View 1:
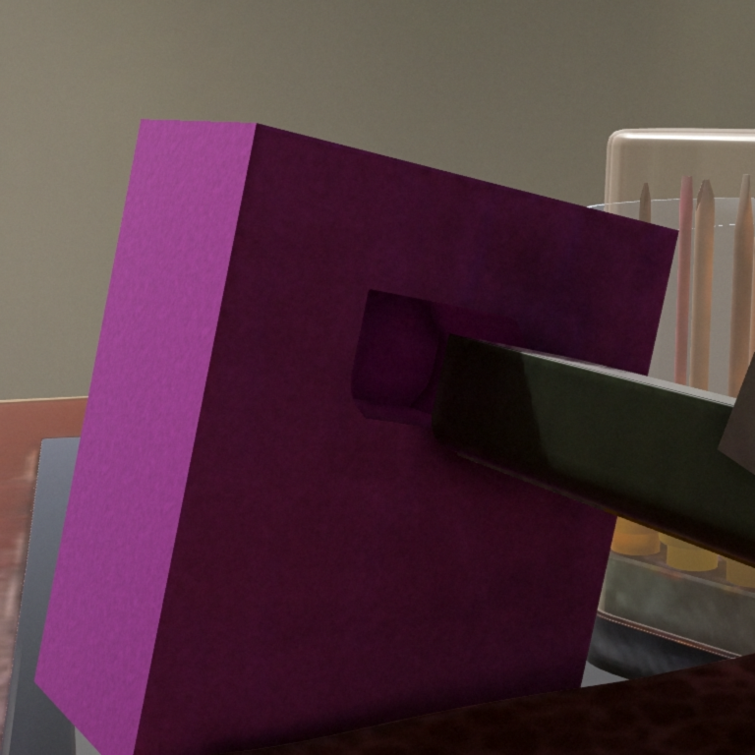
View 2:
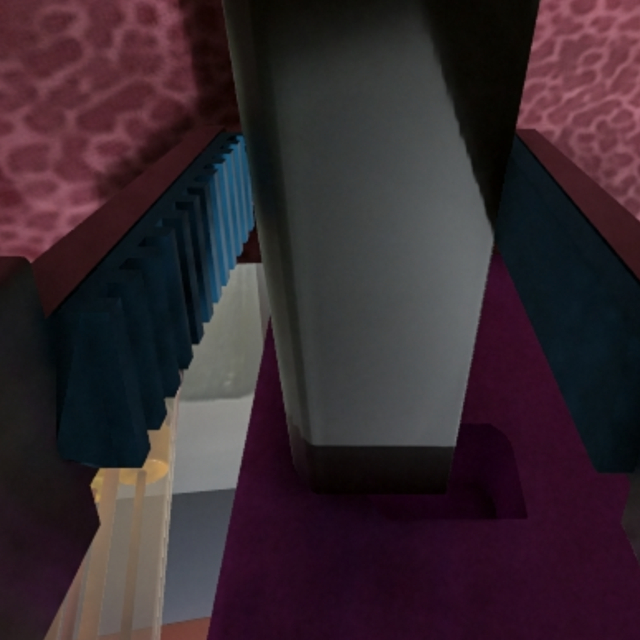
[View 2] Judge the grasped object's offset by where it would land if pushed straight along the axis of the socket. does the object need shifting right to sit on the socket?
yes
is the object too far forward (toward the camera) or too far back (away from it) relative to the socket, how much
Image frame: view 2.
too far back, 2.5 mm
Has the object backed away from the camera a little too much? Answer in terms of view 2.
Yes
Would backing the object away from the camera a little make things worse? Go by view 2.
Yes
